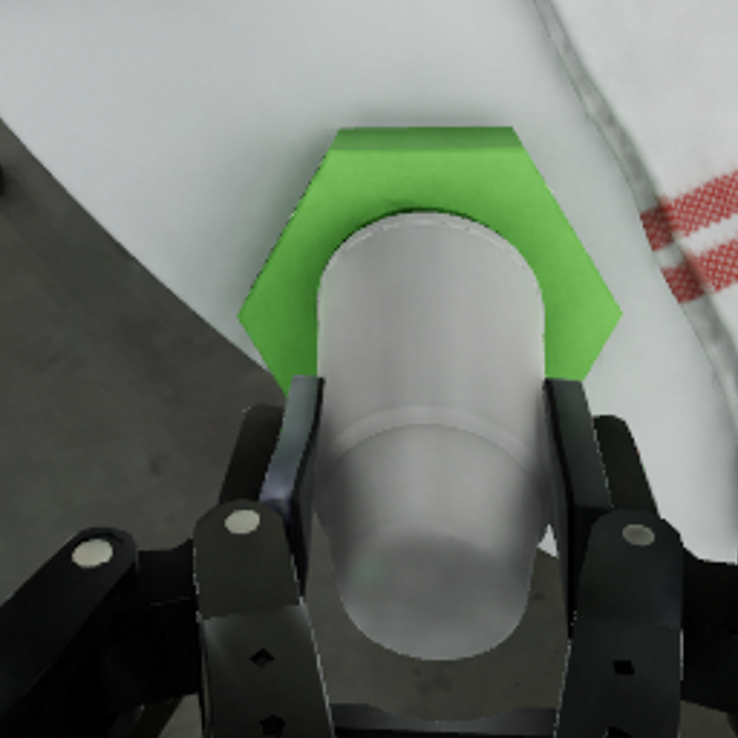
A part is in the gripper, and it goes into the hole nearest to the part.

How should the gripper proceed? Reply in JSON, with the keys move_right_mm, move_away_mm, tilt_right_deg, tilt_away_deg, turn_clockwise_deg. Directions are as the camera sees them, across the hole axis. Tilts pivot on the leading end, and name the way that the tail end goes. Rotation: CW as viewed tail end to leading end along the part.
{"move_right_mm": -0.3, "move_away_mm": 3.7, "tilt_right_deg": 1, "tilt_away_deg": -15, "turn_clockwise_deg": 0}
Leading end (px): (430, 309)
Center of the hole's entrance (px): (428, 315)
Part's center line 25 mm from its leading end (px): (431, 386)
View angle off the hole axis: 18 degrees
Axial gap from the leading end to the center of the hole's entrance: 7 mm
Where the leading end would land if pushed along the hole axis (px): (430, 298)
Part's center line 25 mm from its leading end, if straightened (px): (431, 352)
